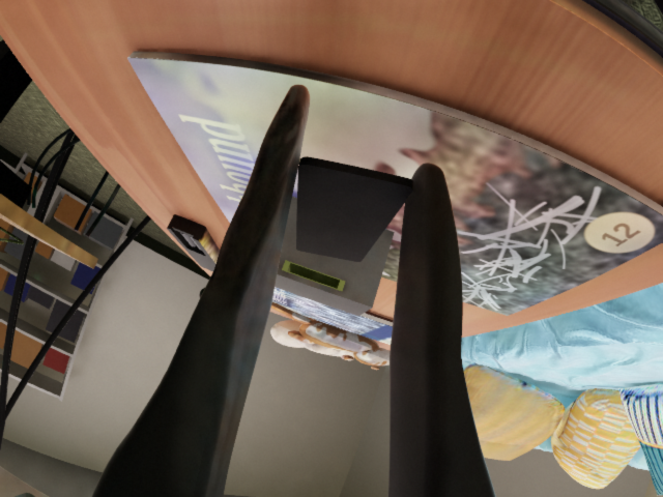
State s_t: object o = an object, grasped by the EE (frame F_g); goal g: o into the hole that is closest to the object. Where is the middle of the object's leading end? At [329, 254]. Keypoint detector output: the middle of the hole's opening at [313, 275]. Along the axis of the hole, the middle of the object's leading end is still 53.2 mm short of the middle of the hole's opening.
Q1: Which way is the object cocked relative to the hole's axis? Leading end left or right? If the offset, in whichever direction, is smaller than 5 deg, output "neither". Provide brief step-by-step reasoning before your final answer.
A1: Leading end at [329, 254]
50 mm back along its center line: [347, 202]
If it were straight, that would be at [350, 198]
The difference has a component of 2.8 px left
At about 3.83 px/mm, that's 2.8 / 3.83 = 0.7 mm
Its back end leans asin(0.7 / 50) = 1° that way, so its leading end points right
So: neither

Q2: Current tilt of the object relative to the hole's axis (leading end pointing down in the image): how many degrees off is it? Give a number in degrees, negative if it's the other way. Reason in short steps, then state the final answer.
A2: Leading end at [329, 254]
50 mm back along its center line: [347, 202]
If it were straight, that would be at [350, 198]
The difference has a component of 4.3 px down in the image
At about 3.48 px/mm, that's 4.3 / 3.48 = 1.2 mm
Its back end leans asin(1.2 / 50) = 1° that way, so its leading end points up in the image
So: -1

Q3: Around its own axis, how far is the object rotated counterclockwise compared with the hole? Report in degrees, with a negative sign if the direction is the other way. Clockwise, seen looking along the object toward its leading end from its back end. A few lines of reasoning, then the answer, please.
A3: Across its leading end, its midline runs from [297, 248] to [360, 260]
Matched to the hole, that would run from [298, 243] to [359, 264]
So it's rolled about 9° counterclockwise
So: +9

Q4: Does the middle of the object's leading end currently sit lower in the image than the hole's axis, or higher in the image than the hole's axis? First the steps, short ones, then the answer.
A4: Leading end at [329, 254], hole at [313, 275]
Gap along the axis ≈ 53.2 mm
Pushed straight in, it lands at [318, 282]
Its miss has a component of 6.7 px down in the image
Scale that way ≈ 1.79 px/mm
Offset = 6.7 / 1.79 = 3.7 mm
So: lower

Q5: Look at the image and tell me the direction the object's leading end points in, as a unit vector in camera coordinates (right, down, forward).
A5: [-0.10, 0.28, 0.95]

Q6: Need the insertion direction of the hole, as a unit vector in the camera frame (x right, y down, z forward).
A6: [-0.11, 0.30, 0.95]

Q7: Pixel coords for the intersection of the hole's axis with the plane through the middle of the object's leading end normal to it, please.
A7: [322, 245]
